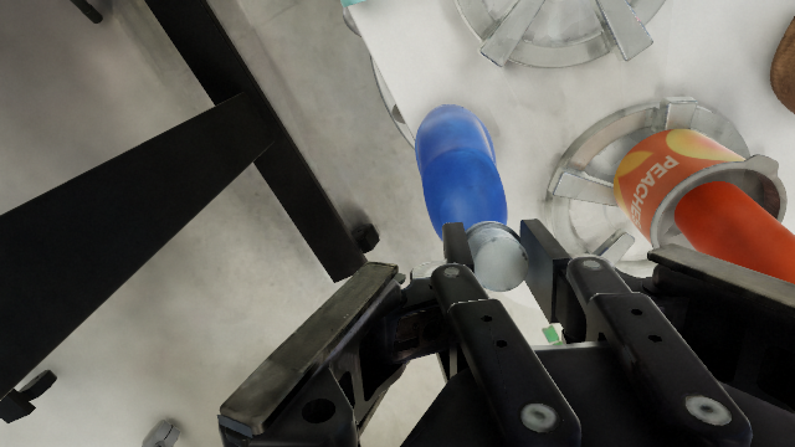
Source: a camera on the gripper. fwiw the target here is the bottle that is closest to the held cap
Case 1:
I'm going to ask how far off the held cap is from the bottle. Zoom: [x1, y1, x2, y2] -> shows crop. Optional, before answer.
[380, 150, 590, 360]
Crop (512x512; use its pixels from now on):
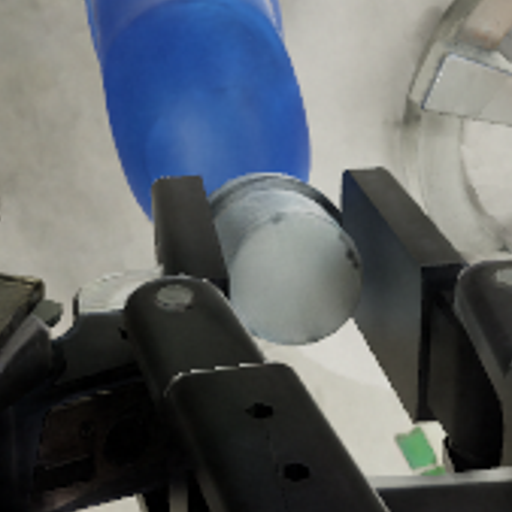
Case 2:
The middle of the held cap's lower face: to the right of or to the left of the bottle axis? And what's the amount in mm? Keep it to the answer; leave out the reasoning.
Right, 4.0 mm
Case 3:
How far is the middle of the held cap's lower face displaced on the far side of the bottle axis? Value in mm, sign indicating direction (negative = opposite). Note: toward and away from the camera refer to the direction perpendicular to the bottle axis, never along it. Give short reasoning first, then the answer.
Leading end at (262, 251), bottle at (222, 184)
Gap along the axis ≈ 37.6 mm
Pushed straight on, it lands at (236, 153)
Its miss has a component of 26.5 px nearer to the camera
Scale that way ≈ 4.68 px/mm
Offset = 26.5 / 4.68 = 5.7 mm
So: -5.7
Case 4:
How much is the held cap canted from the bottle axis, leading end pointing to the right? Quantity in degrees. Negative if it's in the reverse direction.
-7
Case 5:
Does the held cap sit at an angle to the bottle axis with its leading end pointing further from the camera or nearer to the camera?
Further
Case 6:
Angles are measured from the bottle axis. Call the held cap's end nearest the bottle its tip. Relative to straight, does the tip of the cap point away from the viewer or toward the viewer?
away
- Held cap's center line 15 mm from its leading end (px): (282, 268)
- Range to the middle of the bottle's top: 21.7 cm
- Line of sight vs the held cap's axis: 14 deg
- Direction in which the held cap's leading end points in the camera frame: [0.01, -0.10, 0.99]
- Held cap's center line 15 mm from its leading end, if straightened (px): (276, 301)
